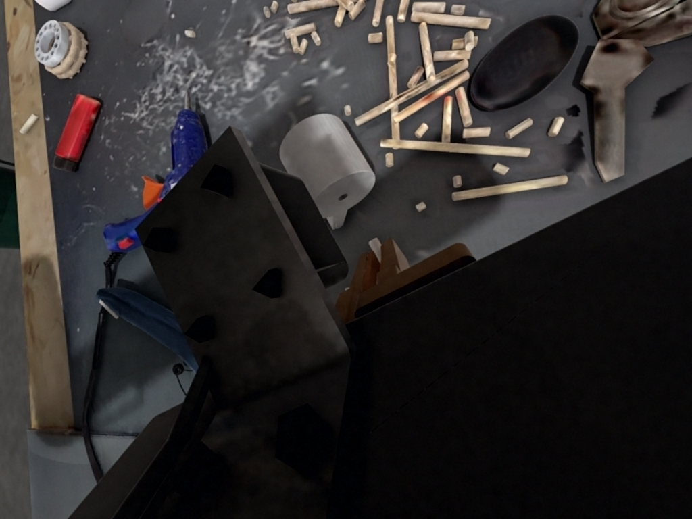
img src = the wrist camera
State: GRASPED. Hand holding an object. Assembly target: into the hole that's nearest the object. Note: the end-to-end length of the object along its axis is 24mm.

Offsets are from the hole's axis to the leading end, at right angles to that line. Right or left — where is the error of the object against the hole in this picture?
Right

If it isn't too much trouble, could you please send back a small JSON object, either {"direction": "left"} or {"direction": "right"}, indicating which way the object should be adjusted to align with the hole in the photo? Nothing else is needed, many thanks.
{"direction": "left"}

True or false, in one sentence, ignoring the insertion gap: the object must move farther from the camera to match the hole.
True, it must move farther from the camera.

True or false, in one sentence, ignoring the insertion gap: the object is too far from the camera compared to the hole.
False, it is not too far from the camera.

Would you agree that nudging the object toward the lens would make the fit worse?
Yes
